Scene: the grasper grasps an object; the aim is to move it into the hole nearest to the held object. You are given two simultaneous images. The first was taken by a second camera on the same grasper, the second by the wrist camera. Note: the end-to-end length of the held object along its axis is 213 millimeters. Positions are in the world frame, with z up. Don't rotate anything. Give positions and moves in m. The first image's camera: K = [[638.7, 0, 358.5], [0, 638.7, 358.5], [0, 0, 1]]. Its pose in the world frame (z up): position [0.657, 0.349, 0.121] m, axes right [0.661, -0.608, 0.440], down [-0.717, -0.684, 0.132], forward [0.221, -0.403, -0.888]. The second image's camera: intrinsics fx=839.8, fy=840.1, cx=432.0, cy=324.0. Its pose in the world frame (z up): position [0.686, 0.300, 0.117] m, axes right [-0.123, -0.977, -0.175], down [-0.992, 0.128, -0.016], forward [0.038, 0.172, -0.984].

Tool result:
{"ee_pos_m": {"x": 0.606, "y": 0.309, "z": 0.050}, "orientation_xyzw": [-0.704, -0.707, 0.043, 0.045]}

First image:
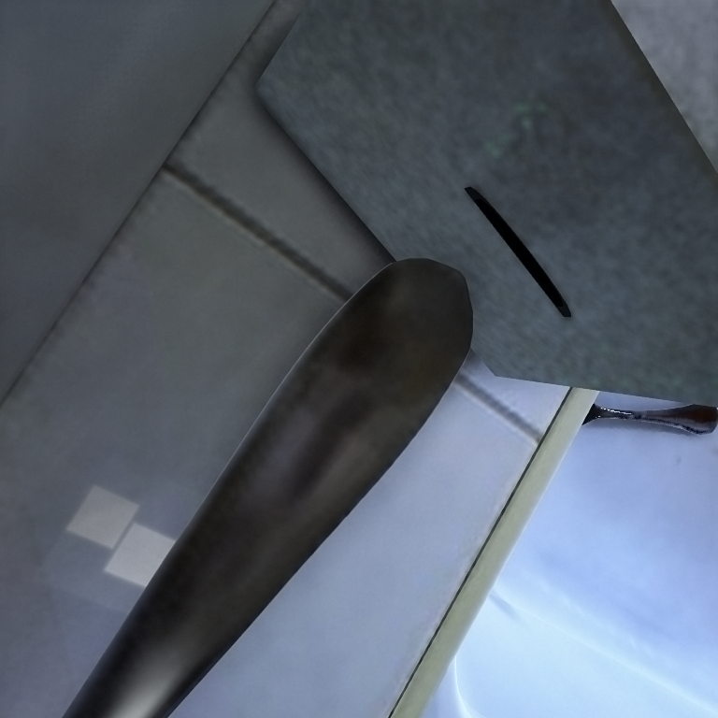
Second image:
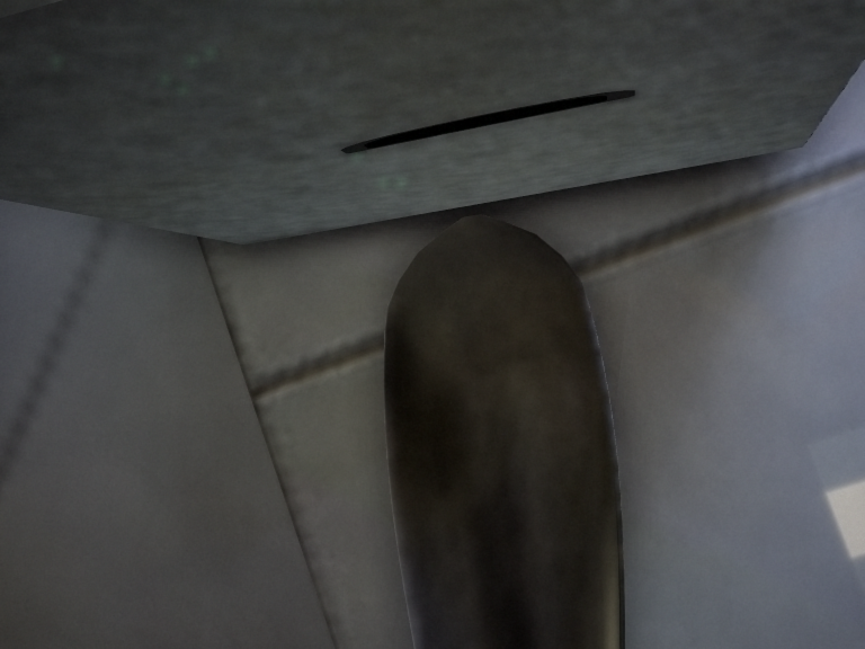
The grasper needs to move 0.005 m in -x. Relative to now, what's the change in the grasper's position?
{"x": -0.005, "y": 0.000, "z": 0.000}
